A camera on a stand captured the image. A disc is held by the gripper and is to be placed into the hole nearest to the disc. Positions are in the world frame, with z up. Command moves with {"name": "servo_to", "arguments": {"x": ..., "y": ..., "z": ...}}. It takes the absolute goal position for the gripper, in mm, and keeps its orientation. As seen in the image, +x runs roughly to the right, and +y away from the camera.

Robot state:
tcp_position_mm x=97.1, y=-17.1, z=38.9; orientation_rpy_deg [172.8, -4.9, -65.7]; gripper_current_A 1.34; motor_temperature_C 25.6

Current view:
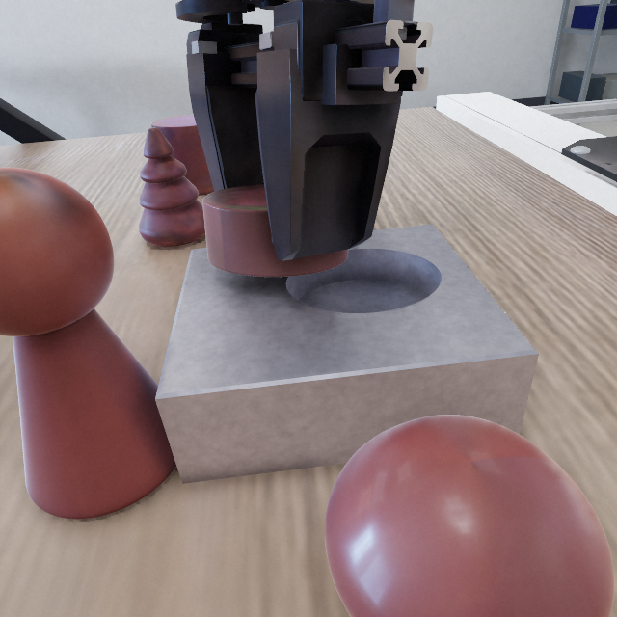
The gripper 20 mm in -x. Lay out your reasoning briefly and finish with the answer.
Now at x=97.1, y=-17.1, z=38.9
Move by x=-20.0, y=0.0, z=0.0
x: 97.1 - 20.0 = 77.1
y: -17.1 + 0.0 = -17.1
z: 38.9 + 0.0 = 38.9
=> {"name": "servo_to", "arguments": {"x": 77.1, "y": -17.1, "z": 38.9}}
